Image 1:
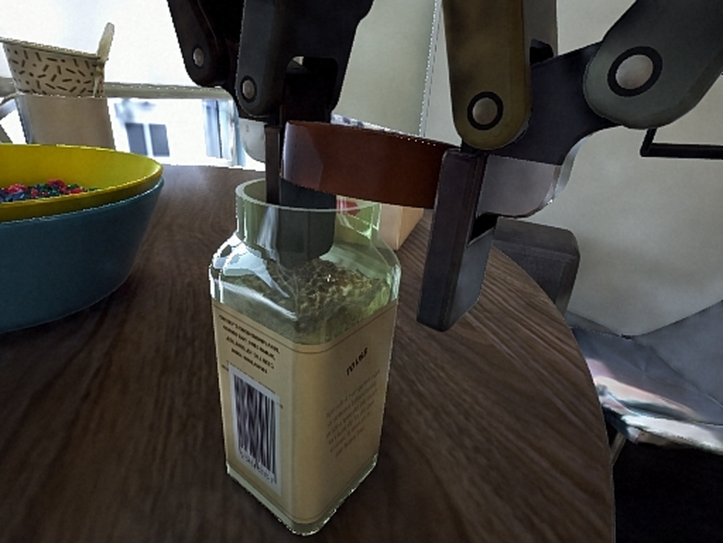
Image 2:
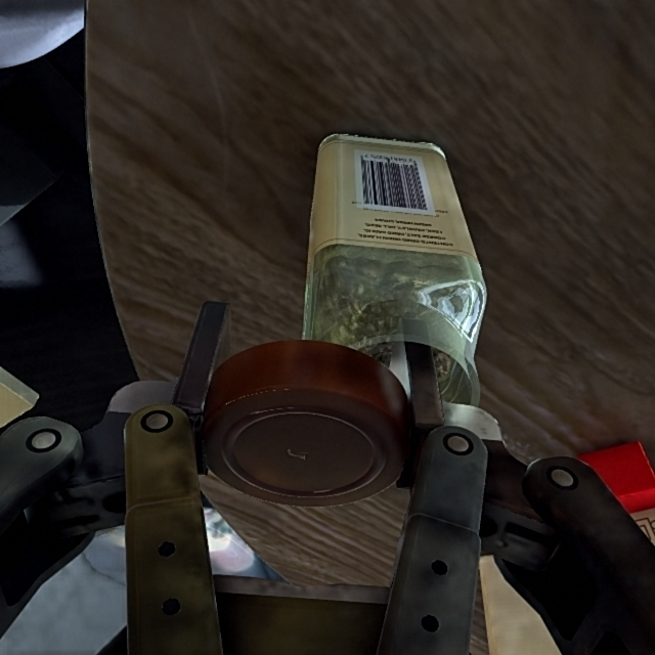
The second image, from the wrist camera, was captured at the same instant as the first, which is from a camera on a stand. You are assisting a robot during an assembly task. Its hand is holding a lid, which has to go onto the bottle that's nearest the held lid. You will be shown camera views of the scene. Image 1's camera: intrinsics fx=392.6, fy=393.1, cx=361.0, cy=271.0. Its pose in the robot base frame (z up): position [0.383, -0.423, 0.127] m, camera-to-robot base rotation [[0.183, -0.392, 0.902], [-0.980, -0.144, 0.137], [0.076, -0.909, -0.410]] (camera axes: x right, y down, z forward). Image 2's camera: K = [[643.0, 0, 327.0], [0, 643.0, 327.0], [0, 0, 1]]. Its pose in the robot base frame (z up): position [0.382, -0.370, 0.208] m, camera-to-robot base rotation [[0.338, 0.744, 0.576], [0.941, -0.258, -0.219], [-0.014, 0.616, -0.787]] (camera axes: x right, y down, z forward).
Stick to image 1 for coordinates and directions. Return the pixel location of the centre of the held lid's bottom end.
[374, 189]
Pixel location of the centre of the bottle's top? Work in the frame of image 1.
[310, 191]
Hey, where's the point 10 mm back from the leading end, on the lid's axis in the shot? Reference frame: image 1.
[382, 145]
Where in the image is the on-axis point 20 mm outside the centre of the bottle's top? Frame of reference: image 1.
[312, 110]
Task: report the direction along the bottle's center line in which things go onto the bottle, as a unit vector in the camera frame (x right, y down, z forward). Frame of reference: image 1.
[-0.08, 0.91, 0.41]
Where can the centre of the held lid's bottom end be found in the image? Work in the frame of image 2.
[306, 408]
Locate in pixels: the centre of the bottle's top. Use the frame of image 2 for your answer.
[394, 400]
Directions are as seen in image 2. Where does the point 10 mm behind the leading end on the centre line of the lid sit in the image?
[304, 446]
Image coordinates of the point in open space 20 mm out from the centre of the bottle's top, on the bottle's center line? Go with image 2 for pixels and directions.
[401, 469]
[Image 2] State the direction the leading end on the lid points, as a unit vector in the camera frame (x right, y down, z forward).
[0.03, -0.72, 0.70]
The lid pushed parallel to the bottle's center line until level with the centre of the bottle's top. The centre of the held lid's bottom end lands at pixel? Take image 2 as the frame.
[307, 395]
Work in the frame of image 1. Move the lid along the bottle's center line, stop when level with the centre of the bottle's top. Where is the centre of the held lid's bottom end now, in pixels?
[373, 206]
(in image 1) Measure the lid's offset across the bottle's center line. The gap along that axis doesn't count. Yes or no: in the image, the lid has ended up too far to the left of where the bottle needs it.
No
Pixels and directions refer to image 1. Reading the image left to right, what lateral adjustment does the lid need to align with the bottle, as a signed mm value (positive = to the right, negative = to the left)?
-16.1 mm
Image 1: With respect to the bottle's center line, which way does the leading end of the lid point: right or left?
Left
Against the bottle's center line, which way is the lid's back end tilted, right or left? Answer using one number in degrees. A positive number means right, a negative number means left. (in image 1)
+5
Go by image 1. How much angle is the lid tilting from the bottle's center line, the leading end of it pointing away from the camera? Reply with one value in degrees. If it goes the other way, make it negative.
-6
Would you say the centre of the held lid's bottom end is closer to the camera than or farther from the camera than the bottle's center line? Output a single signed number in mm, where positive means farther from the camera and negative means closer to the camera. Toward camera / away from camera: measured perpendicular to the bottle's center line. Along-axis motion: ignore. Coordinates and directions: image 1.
-11.6
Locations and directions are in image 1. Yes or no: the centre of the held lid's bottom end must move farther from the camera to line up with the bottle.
Yes
